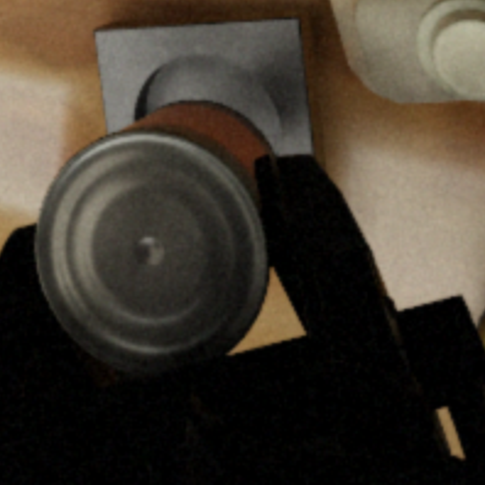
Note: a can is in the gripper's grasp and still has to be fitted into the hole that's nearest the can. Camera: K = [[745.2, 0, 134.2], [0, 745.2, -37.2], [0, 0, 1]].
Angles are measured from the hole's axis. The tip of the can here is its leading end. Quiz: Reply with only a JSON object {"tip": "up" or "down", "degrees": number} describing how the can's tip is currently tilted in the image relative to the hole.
{"tip": "down", "degrees": 10.9}
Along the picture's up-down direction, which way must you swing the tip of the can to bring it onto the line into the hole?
Upward
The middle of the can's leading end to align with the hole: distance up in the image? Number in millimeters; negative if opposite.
2
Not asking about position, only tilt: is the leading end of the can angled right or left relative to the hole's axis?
Left
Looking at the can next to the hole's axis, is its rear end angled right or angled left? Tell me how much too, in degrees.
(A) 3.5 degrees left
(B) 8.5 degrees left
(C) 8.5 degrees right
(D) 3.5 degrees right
C
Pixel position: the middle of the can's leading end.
(197, 183)
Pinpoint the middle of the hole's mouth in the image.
(204, 130)
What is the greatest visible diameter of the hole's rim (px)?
157 px
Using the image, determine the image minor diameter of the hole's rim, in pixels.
139 px
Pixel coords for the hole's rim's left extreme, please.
(133, 120)
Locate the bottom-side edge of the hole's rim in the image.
(203, 203)
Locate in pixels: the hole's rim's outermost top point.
(205, 54)
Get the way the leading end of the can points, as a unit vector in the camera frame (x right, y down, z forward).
[0.23, 0.09, 0.97]
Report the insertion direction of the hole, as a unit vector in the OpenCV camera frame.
[0.38, -0.10, 0.92]
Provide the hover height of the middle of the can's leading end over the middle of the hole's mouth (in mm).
36 mm
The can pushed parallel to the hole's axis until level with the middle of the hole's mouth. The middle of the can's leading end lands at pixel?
(233, 139)
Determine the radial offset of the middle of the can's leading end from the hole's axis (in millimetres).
9 mm
